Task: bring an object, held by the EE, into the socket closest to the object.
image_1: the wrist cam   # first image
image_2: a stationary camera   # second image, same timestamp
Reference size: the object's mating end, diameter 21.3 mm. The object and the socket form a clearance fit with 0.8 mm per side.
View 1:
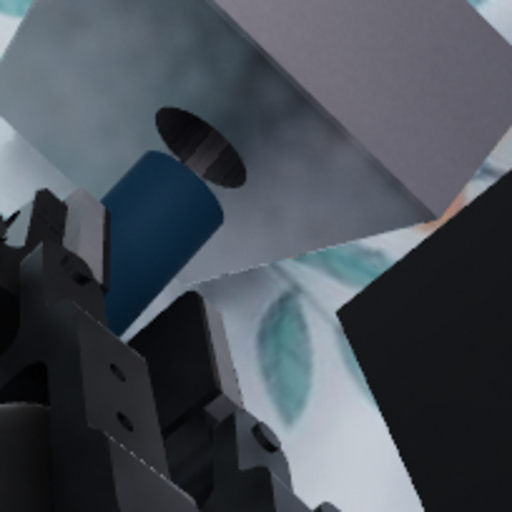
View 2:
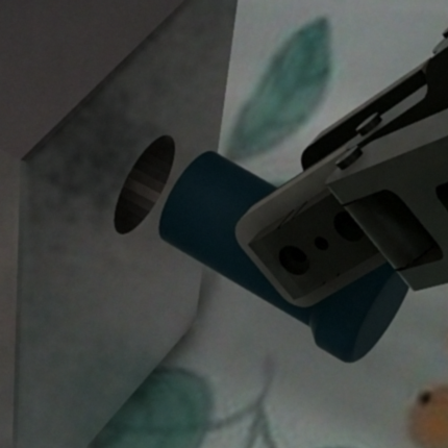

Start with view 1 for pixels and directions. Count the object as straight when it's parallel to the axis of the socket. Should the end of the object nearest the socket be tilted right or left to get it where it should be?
left
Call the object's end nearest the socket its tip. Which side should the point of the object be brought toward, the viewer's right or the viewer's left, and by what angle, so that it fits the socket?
The viewer's left, 2°
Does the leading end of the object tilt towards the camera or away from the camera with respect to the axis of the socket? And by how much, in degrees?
Towards, 1°
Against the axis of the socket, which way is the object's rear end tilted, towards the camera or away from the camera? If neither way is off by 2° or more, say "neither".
neither
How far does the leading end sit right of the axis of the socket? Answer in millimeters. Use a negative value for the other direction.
3
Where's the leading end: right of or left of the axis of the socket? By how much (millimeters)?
Right, 3 mm
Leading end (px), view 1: (183, 188)
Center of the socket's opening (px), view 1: (200, 148)
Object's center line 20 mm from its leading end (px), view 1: (118, 258)
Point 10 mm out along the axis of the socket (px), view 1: (169, 183)
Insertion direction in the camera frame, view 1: [0.64, -0.74, 0.21]
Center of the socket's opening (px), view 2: (144, 184)
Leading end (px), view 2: (187, 195)
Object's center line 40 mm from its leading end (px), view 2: (348, 288)
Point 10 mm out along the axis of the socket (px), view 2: (185, 205)
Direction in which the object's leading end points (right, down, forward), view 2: [-0.82, -0.49, 0.30]
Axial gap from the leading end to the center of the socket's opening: 9 mm
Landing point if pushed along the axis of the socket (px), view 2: (152, 176)
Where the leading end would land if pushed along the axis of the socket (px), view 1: (209, 157)
